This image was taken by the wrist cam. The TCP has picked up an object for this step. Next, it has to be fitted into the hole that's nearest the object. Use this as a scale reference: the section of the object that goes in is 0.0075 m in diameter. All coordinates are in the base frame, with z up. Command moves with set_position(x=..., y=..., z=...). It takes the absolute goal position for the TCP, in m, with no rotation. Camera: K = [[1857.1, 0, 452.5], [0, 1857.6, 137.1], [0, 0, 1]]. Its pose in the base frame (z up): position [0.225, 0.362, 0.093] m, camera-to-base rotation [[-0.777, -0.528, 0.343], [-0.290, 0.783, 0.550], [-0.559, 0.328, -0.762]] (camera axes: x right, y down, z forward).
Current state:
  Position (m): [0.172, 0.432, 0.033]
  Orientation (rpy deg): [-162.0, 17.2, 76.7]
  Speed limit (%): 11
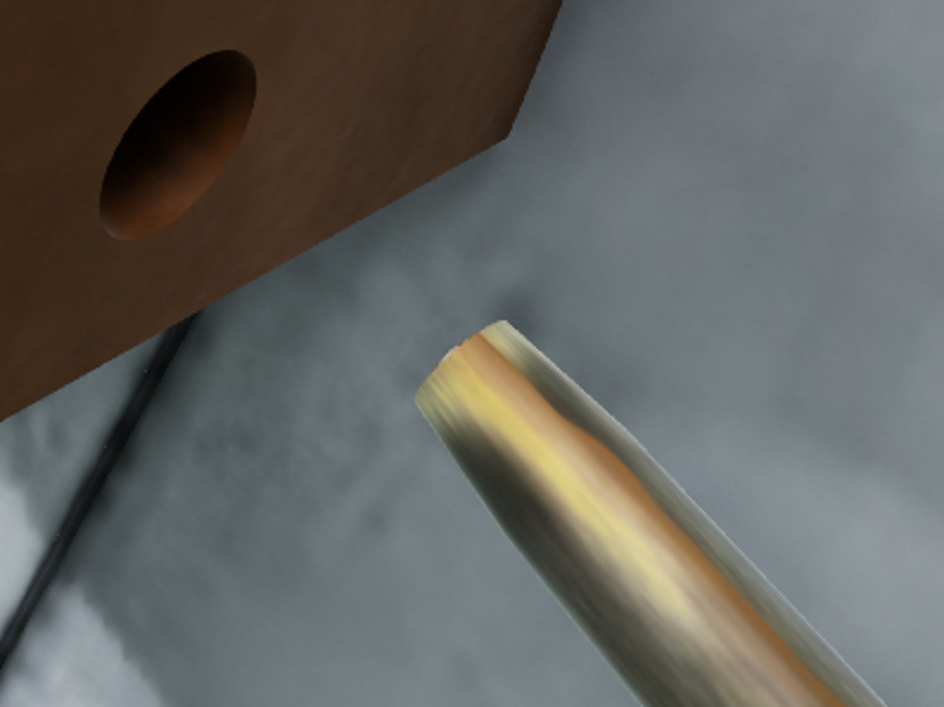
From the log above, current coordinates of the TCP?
[0.172, 0.432, 0.033]

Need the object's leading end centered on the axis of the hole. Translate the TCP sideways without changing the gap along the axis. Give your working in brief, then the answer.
Now at [0.172, 0.432, 0.033]
Move by [0.000, -0.005, 0.005]
x: 0.172 + 0.000 = 0.172
y: 0.432 - 0.005 = 0.427
z: 0.033 + 0.005 = 0.038
Final answer: set_position(x=0.172, y=0.427, z=0.038)
